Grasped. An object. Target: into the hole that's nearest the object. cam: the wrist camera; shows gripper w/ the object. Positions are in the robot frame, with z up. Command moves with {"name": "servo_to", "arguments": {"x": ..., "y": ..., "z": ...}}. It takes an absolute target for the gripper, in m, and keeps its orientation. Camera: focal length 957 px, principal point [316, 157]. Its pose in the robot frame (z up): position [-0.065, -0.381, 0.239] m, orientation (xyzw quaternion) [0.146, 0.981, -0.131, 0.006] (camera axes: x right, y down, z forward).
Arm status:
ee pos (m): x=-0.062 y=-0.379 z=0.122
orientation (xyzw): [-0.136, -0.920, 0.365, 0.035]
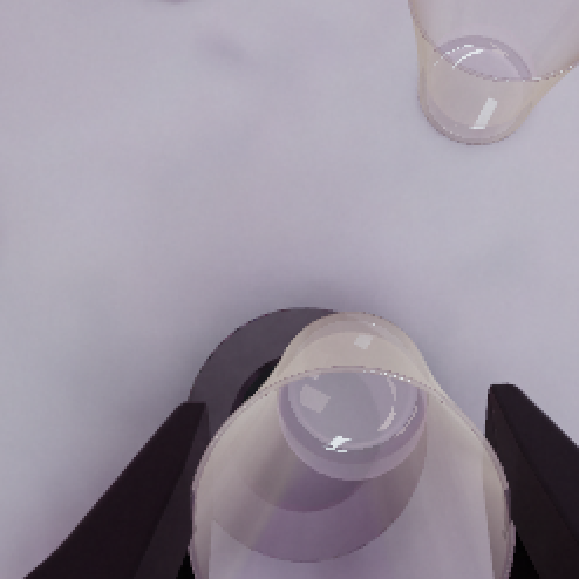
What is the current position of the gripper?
x=-0.062 y=-0.379 z=0.122
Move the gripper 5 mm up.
{"name": "servo_to", "arguments": {"x": -0.062, "y": -0.379, "z": 0.127}}
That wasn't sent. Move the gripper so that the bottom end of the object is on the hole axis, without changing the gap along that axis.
{"name": "servo_to", "arguments": {"x": -0.052, "y": -0.375, "z": 0.122}}
